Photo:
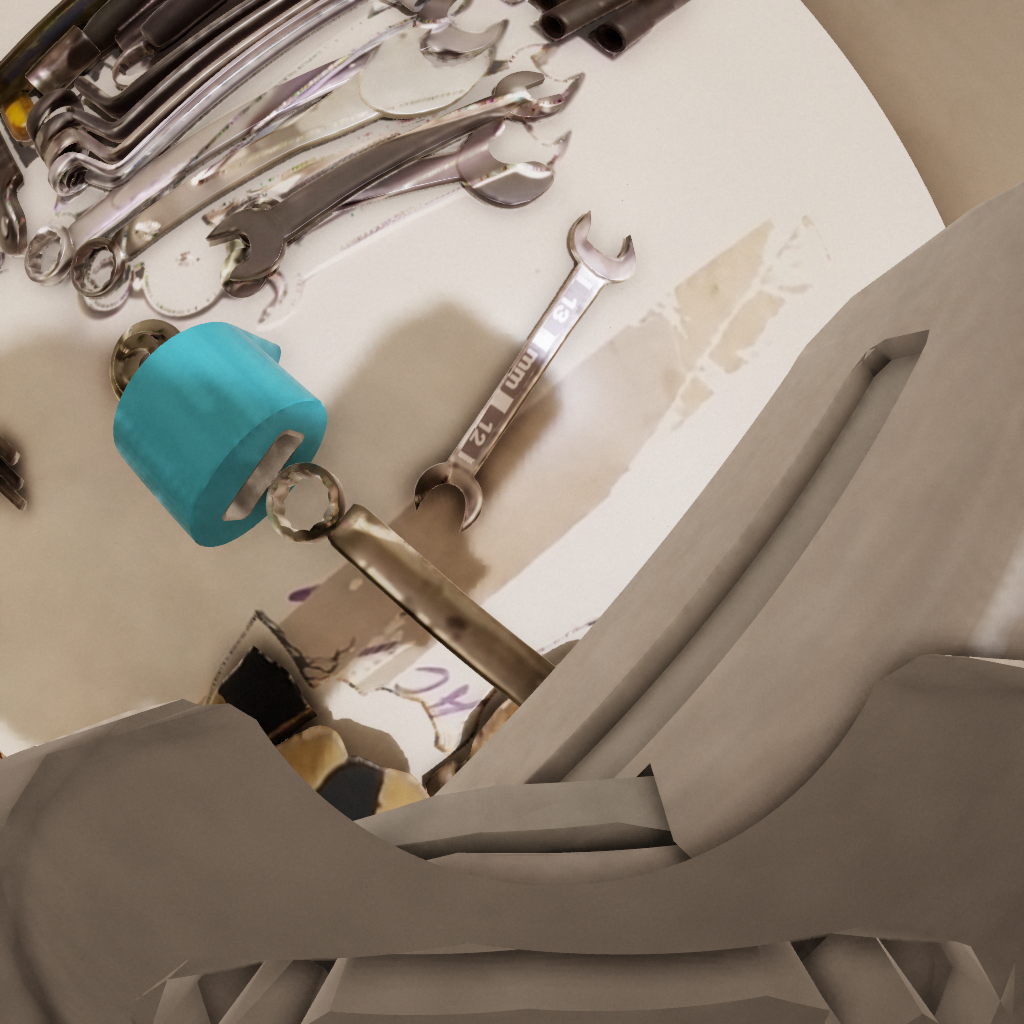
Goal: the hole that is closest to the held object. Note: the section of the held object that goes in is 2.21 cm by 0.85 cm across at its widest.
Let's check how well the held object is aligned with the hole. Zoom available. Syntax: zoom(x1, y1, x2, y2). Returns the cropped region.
zoom(210, 350, 530, 670)
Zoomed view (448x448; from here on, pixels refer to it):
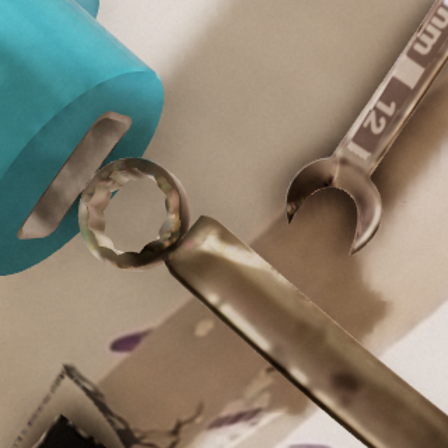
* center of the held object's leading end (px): (96, 180)
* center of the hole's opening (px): (74, 177)
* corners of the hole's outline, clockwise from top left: (101, 115), (130, 124), (52, 231), (17, 233)
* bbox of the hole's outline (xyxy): [17, 115, 130, 233]
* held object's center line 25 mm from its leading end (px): (182, 259)
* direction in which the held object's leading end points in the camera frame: [-0.78, -0.62, 0.06]
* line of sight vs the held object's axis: 64°
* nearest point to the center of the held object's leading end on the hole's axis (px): (76, 178)
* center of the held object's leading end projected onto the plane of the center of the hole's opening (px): (94, 179)
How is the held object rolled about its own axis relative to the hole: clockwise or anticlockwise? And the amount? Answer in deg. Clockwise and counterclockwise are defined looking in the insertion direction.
8° clockwise
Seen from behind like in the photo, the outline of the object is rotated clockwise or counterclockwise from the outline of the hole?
clockwise
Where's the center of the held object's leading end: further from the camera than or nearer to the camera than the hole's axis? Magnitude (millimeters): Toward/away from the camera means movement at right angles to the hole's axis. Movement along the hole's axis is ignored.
8.9 mm further
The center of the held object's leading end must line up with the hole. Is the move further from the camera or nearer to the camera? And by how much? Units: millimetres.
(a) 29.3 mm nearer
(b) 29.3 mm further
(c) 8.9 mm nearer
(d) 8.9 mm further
c
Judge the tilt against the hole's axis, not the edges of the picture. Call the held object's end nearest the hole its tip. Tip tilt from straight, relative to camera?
5° away from the camera.
